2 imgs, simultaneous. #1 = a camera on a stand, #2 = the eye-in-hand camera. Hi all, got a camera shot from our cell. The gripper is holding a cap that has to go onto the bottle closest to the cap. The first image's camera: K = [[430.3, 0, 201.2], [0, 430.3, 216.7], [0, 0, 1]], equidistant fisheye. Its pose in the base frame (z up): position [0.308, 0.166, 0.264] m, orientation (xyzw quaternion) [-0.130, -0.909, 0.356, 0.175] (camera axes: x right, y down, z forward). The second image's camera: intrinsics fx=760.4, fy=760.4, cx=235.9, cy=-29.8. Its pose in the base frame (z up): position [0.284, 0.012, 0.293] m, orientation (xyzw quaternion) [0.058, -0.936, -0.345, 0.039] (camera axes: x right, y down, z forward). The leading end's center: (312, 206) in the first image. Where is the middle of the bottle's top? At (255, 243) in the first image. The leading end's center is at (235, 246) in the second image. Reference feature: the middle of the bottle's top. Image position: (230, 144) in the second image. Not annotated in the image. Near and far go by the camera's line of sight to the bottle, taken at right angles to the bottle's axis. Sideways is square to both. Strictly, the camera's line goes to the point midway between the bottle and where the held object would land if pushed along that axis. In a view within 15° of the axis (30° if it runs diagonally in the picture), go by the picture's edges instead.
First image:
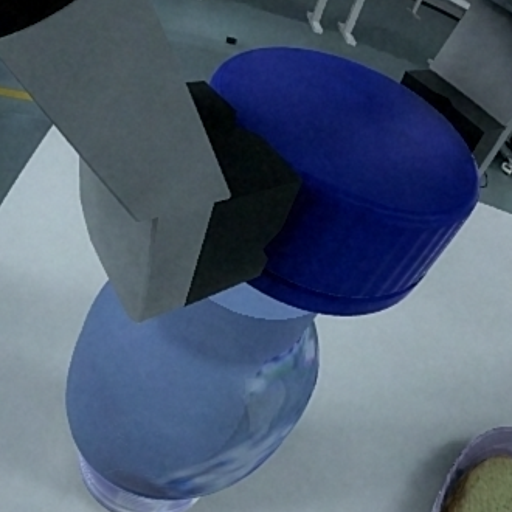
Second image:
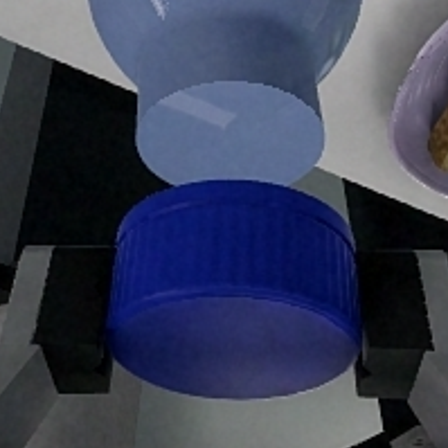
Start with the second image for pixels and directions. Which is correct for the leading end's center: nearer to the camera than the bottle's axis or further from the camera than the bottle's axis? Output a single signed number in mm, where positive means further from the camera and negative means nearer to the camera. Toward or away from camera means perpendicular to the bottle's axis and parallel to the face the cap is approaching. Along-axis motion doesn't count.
6.8

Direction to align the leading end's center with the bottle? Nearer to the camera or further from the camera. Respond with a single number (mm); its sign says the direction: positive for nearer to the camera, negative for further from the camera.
6.8

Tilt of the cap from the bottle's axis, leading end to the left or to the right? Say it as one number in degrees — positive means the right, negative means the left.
4

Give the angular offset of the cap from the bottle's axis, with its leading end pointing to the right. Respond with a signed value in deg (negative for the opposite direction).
4
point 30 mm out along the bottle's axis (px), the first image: (318, 107)
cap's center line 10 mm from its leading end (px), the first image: (336, 156)
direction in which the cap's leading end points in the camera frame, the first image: [-0.17, 0.68, 0.71]
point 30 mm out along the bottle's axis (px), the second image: (236, 306)
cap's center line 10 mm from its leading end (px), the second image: (233, 303)
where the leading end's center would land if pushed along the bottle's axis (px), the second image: (232, 166)
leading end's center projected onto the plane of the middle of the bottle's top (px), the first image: (276, 269)

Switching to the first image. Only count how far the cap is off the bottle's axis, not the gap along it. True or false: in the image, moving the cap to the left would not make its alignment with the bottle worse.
True
